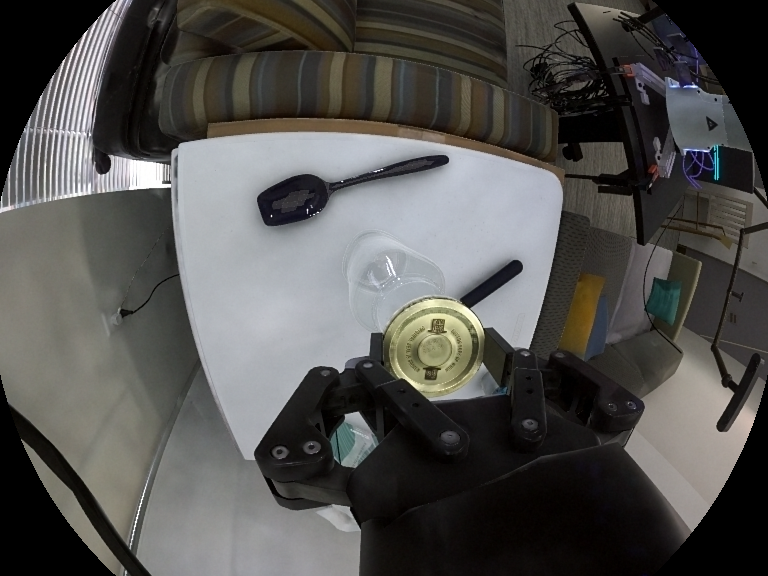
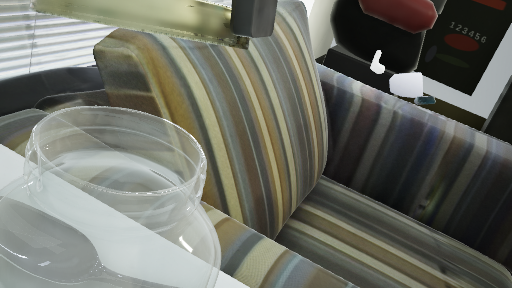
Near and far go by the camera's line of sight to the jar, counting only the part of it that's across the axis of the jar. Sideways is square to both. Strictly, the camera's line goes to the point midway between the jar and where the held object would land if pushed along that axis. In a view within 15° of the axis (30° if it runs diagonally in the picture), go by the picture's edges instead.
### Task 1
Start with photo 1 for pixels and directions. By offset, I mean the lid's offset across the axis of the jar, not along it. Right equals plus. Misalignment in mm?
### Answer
-0.8 mm
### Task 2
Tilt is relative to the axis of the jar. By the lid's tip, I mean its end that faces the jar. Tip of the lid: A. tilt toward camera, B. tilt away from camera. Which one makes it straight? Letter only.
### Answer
A
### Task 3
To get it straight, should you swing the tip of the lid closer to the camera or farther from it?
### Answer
closer
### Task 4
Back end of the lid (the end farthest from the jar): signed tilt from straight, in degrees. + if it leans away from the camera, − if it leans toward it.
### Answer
-17°
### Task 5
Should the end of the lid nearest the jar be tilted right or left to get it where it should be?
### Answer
left
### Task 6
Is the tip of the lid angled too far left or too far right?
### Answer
Too far right
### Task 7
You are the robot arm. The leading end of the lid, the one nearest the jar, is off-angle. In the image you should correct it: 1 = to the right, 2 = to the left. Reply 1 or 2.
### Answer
2
